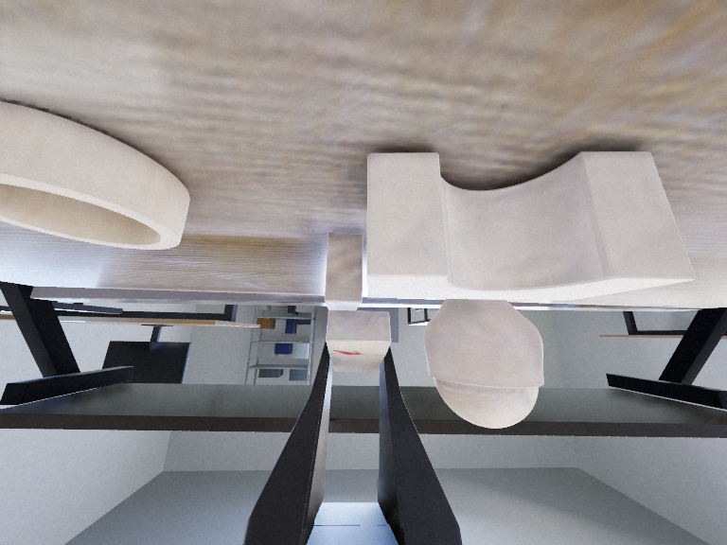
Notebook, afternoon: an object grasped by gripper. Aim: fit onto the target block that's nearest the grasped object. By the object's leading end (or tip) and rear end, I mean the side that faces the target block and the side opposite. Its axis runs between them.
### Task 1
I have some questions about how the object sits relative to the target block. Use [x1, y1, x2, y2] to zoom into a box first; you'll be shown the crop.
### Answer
[290, 280, 400, 390]
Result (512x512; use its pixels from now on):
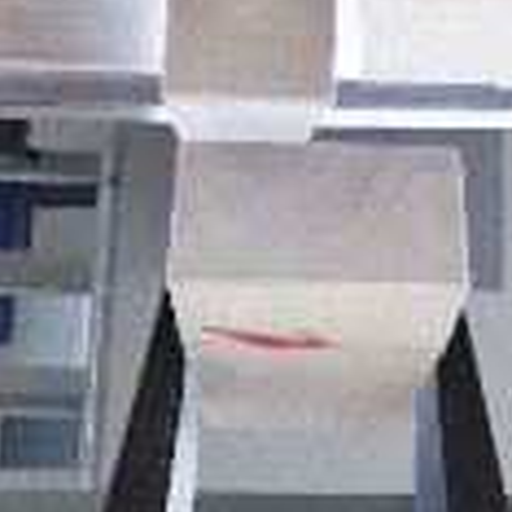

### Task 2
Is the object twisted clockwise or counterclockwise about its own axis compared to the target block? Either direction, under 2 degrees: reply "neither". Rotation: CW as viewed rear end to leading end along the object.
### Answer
Counterclockwise

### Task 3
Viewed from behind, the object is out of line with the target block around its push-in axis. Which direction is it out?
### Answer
Counterclockwise

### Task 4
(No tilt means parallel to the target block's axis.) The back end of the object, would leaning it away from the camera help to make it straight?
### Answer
Yes

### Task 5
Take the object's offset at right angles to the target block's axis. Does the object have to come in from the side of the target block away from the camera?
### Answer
Yes

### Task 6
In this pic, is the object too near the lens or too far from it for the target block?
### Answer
Too far

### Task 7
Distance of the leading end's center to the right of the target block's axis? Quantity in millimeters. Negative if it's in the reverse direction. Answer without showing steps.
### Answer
8.5

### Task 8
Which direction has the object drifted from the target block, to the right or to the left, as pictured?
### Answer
It has drifted to the right.
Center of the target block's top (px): x=243, y=137
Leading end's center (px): x=311, y=246
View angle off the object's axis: 69.8 degrees
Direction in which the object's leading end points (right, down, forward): [0.02, -0.82, 0.57]
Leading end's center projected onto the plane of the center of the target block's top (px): x=314, y=152
